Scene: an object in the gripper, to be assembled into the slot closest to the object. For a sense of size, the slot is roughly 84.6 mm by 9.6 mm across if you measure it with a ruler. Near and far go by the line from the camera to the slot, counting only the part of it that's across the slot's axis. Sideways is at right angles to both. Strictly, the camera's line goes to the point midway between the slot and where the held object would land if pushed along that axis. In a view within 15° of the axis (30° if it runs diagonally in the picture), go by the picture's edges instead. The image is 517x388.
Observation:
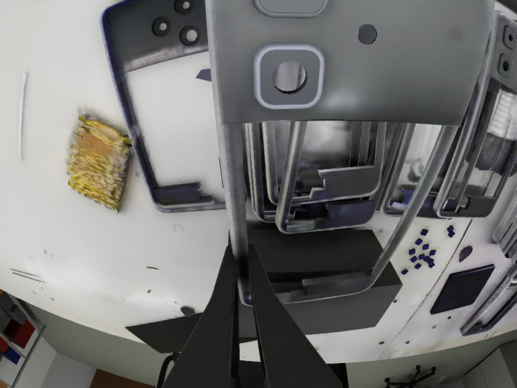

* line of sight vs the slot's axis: 43.4°
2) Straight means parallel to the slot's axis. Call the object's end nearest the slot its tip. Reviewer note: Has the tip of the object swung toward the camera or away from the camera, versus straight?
The tip has swung 13.3° away from the camera.
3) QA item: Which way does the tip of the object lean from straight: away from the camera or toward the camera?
The tip leans 13.3° away from the camera.
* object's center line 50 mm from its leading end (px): [321, 252]
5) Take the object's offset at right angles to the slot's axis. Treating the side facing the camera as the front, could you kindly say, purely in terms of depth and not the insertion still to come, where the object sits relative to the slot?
In front of it
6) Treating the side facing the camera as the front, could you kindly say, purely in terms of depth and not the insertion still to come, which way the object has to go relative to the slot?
Toward the back
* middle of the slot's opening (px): [309, 276]
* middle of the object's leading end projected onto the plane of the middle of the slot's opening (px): [305, 300]
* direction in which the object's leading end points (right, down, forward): [0.01, 0.72, 0.69]
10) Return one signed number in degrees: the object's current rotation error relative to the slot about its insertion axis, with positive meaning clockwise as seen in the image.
-2.1
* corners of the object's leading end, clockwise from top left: [248, 296], [358, 282], [362, 293], [249, 307]
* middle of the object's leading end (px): [307, 296]
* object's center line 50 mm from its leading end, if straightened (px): [325, 236]
